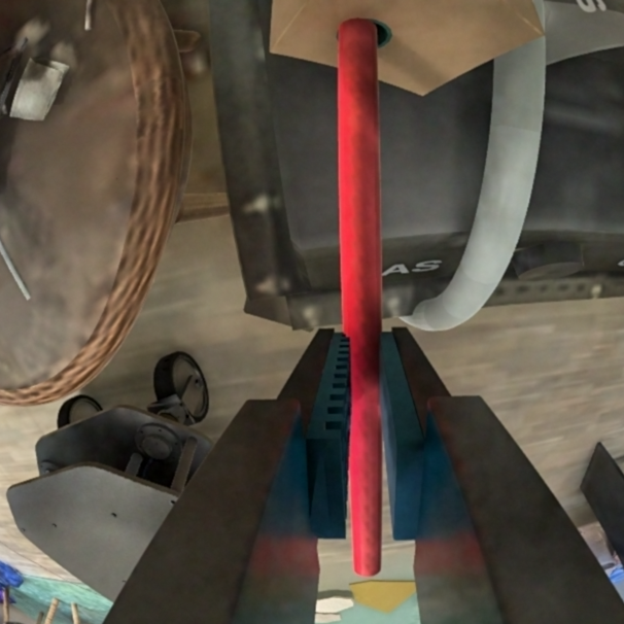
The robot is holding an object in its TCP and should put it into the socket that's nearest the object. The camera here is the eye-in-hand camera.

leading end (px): (357, 29)
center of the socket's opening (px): (364, 35)
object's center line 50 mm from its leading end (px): (360, 189)
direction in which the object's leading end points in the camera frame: [-0.02, -0.97, -0.24]
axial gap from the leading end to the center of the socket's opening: 1 mm
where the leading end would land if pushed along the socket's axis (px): (357, 27)
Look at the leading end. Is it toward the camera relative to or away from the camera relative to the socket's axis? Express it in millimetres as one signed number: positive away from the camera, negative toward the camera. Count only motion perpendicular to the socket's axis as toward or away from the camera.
-4
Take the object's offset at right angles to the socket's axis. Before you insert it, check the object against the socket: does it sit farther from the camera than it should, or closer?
Closer
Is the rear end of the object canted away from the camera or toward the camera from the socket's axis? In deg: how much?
away, 1 deg
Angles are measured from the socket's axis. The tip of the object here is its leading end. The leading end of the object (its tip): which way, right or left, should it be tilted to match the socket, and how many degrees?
Left, 2°
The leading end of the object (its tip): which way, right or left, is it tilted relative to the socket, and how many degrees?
Right, 2°
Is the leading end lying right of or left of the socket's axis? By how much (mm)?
left, 2 mm
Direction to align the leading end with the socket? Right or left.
right
